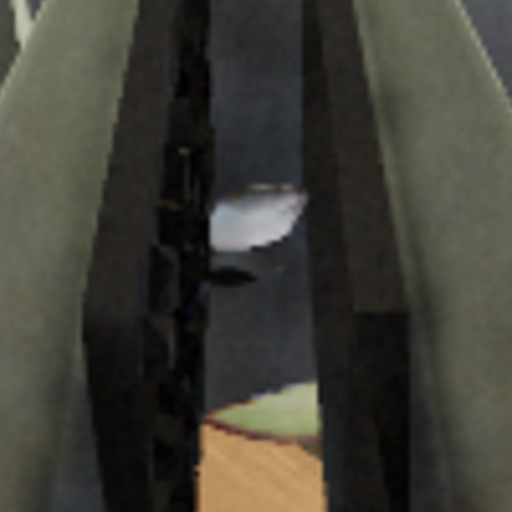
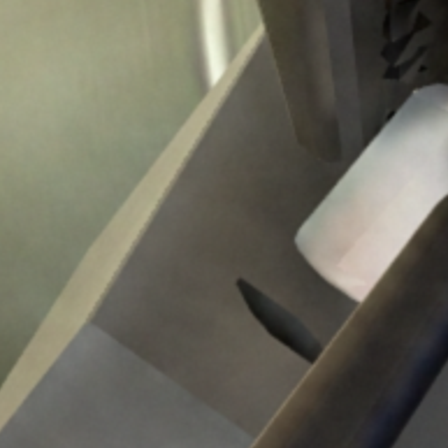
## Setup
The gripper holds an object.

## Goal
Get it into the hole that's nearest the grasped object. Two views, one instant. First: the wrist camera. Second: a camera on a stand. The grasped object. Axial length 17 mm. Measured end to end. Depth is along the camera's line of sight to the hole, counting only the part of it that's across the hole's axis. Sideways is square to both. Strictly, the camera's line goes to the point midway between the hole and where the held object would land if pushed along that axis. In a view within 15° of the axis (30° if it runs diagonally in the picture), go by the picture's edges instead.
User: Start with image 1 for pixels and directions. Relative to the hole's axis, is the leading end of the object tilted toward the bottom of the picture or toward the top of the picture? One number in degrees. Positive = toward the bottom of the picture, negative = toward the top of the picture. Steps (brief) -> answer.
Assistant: Leading end at [239, 239]
10 mm back along its center line: [253, 215]
If it were straight, that would be at [256, 215]
The difference has a component of 0.3 px toward the top of the picture
At about 13.08 px/mm, that's 0.3 / 13.08 = 0.0 mm
Its back end leans asin(0.0 / 10) = 0° that way
Answer: 0
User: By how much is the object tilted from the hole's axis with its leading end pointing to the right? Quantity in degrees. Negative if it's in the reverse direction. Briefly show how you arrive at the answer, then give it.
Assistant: Leading end at [239, 239]
10 mm back along its center line: [253, 215]
If it were straight, that would be at [256, 215]
The difference has a component of 2.4 px to the left
At about 13.31 px/mm, that's 2.4 / 13.31 = 0.2 mm
Its back end leans asin(0.2 / 10) = 1° that way, so its leading end points to the right
Answer: 1
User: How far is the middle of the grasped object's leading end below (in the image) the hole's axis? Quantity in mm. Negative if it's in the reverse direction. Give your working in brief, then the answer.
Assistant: Leading end at [239, 239], hole at [234, 267]
Gap along the axis ≈ 3.7 mm
Pushed straight in, it lands at [234, 247]
Its miss has a component of 20.3 px toward the top of the picture
Scale that way ≈ 11.49 px/mm
Offset = 20.3 / 11.49 = 1.8 mm
Answer: -1.8
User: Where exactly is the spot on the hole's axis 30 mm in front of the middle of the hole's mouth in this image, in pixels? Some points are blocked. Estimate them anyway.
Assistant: [293, 190]
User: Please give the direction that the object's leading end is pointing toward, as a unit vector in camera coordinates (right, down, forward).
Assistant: [-0.12, 0.37, 0.92]
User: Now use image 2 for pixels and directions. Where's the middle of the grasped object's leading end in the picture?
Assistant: [330, 280]
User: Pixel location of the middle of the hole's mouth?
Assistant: [284, 326]
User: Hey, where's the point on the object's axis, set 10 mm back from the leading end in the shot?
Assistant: [421, 172]
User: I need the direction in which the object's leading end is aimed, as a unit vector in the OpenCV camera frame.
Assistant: [-0.41, 0.60, 0.69]
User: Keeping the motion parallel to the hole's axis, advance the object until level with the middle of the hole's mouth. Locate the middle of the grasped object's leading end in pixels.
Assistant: [298, 317]
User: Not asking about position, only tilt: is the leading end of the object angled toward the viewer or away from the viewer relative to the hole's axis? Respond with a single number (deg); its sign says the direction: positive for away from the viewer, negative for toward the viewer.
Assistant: 0
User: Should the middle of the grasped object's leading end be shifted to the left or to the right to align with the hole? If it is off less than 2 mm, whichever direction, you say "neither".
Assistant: neither
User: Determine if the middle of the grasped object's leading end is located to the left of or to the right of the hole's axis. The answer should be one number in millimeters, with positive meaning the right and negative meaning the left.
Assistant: 0.3
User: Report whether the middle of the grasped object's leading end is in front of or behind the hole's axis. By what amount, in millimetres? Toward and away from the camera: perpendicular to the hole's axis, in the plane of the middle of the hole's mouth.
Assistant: 1.7 mm behind
